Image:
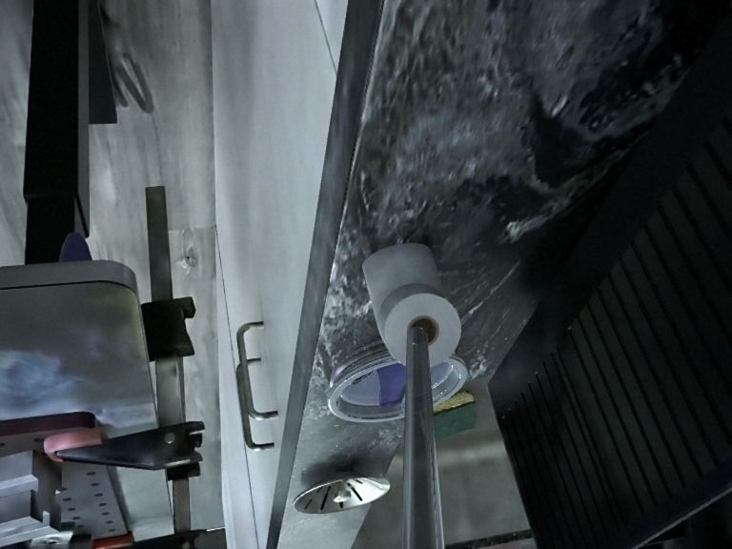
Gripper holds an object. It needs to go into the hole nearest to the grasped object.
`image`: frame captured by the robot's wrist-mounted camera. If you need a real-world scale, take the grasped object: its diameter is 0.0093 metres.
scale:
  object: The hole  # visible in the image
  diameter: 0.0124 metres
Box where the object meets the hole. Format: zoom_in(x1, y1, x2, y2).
zoom_in(380, 290, 480, 390)
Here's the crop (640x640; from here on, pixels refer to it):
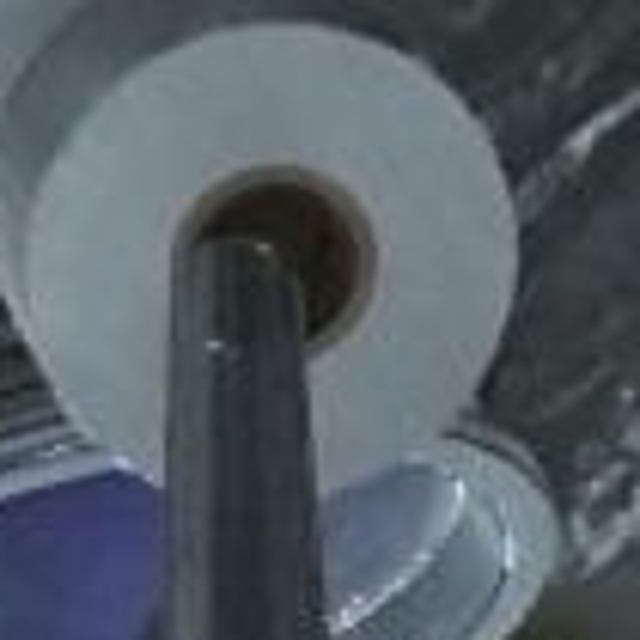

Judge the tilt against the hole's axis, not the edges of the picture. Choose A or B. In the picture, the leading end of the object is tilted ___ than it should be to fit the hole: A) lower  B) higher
A

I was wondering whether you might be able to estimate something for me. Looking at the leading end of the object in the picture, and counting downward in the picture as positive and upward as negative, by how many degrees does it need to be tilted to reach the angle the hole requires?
-2°

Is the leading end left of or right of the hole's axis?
Left

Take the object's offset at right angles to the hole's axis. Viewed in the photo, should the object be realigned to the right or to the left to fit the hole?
Right

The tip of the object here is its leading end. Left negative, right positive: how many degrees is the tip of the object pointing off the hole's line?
11°

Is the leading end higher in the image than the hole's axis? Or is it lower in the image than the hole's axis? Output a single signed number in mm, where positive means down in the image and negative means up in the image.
0.2

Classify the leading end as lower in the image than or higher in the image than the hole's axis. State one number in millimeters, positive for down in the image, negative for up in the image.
0.2
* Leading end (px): x=235, y=299
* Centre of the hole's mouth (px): x=273, y=266
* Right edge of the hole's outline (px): x=359, y=263
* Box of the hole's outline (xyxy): [187, 182, 359, 350]
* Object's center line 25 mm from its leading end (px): x=237, y=402
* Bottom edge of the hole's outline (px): x=272, y=350
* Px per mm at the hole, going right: 13.8
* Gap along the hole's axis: 6.9 mm
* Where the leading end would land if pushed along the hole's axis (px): x=215, y=271
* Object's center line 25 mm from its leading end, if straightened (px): x=312, y=413
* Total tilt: 11°
